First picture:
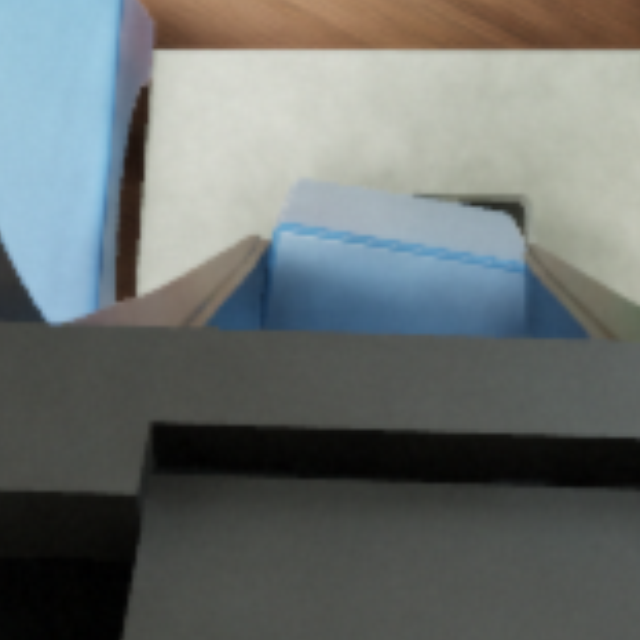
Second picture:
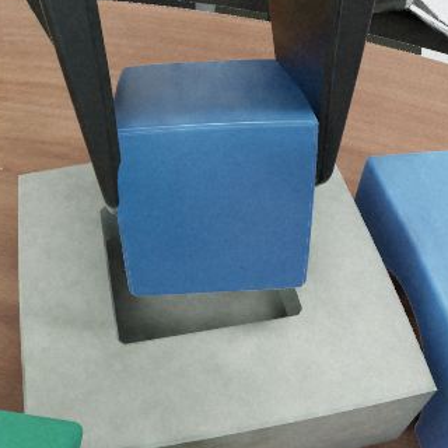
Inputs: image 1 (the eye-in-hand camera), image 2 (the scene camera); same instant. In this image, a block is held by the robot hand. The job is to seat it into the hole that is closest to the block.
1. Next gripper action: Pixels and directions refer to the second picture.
Tilt the block's tail end 3° to the right and 15° toward the viewer, pivoting on its leading end. Roll it 9° anticlockwise, as seen from its tail end. Shift the block 3.4 mm to the left. Then slide it straight in.

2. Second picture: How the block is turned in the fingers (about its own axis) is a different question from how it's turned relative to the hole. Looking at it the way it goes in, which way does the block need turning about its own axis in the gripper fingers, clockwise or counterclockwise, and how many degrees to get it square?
8° counterclockwise

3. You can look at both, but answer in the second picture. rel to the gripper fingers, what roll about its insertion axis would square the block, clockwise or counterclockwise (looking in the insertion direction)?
counterclockwise
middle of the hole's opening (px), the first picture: (410, 327)
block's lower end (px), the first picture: (386, 310)
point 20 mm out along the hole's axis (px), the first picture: (413, 327)
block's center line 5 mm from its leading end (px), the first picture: (386, 321)
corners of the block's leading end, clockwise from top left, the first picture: (292, 174), (515, 212), (483, 450), (253, 409)
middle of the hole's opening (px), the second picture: (194, 256)
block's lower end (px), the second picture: (213, 243)
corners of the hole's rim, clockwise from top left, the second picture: (99, 206), (257, 184), (304, 314), (117, 345)
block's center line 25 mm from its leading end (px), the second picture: (208, 113)
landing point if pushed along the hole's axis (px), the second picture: (213, 261)
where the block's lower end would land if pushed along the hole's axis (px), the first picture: (386, 310)

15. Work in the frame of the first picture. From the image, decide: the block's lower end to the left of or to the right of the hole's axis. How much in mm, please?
left, 3.1 mm

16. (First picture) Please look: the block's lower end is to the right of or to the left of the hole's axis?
left
